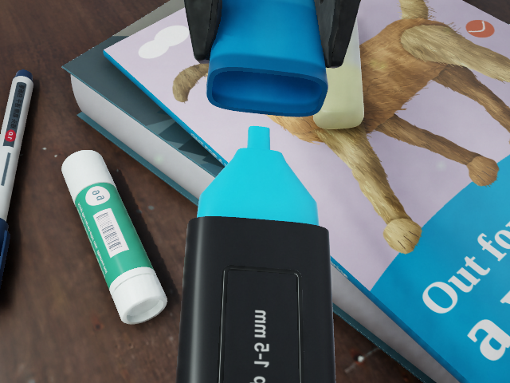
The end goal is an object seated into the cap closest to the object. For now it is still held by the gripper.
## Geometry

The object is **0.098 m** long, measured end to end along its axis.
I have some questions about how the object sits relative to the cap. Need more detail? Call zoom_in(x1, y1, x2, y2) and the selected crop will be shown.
zoom_in(160, 0, 420, 260)
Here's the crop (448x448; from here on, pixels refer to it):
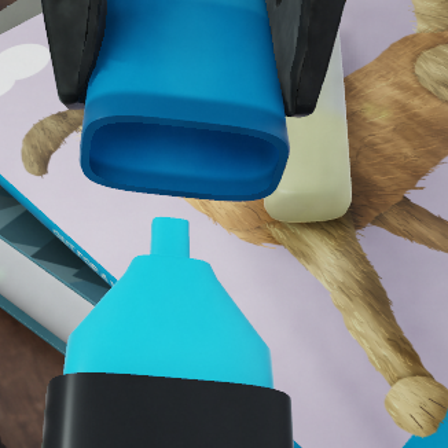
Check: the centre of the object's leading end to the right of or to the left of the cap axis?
Left
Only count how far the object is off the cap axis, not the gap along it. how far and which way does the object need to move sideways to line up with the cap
1.7 mm right
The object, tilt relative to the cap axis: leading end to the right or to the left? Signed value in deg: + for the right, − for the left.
1
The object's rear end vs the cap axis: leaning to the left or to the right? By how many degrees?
1 degree left
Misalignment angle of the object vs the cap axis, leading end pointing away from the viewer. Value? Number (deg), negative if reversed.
-8
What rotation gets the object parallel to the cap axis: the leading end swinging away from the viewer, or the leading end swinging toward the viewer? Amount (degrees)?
8 degrees away
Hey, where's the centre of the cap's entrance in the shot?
x=183, y=160
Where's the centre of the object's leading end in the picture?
x=170, y=217
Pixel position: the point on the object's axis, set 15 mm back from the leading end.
x=168, y=322
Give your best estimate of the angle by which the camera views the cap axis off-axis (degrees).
44
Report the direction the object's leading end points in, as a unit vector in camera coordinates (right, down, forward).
[0.02, -0.88, 0.48]
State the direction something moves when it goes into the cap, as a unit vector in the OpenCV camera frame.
[0.01, -0.81, 0.59]
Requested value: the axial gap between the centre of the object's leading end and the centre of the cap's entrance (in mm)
9.3
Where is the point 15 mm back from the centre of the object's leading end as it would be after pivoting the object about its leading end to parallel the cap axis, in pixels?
x=169, y=313
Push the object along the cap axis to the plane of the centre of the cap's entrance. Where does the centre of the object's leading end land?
x=170, y=164
